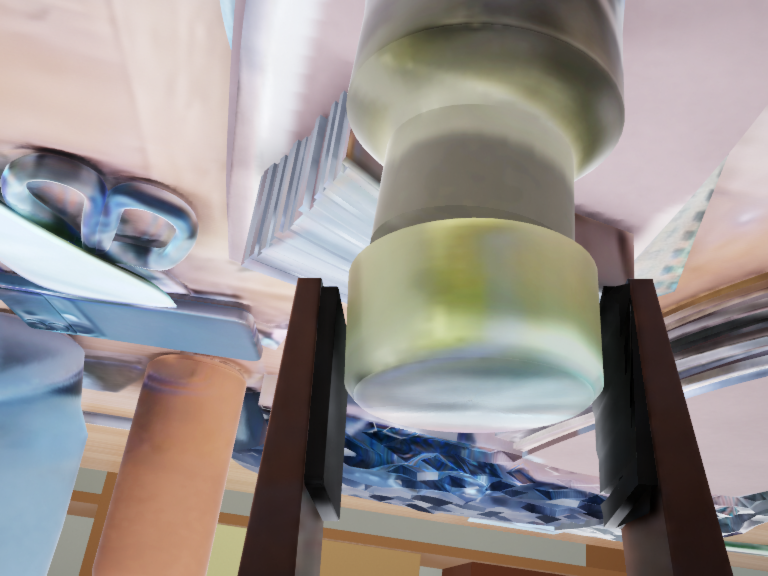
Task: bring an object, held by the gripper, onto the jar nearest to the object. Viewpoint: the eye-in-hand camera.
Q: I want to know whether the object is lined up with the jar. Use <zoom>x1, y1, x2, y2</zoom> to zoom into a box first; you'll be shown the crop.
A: <zoom>350, 50, 680, 380</zoom>
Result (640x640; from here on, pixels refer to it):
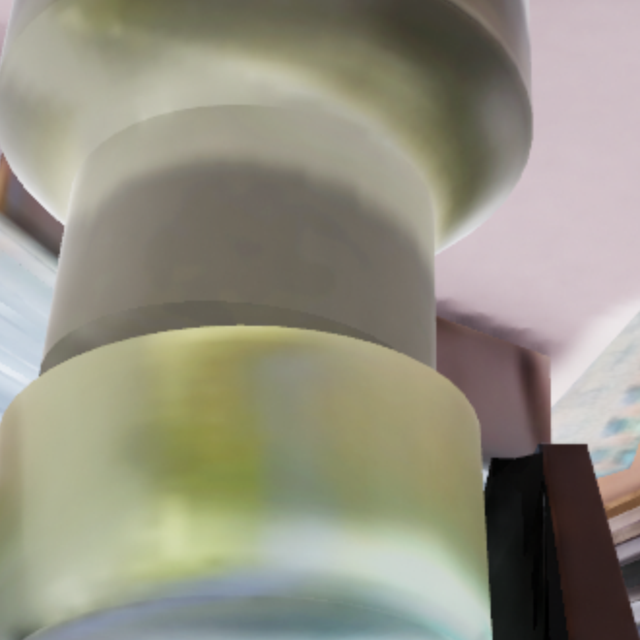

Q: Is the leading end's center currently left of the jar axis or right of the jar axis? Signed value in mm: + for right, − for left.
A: +1

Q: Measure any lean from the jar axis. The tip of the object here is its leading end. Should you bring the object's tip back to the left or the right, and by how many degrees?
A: The right, 5°

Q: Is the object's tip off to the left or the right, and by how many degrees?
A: The left, 5°

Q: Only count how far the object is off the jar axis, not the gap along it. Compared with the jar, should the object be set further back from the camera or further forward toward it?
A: Further forward

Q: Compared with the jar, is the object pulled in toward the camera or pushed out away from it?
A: Pushed out

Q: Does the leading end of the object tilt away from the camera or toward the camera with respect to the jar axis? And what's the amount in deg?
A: 1° away
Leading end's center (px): (234, 454)
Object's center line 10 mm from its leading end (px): (236, 548)
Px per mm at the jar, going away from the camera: 4.7
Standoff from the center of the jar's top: 4 mm
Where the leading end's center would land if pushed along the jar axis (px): (238, 417)
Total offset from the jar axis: 3 mm
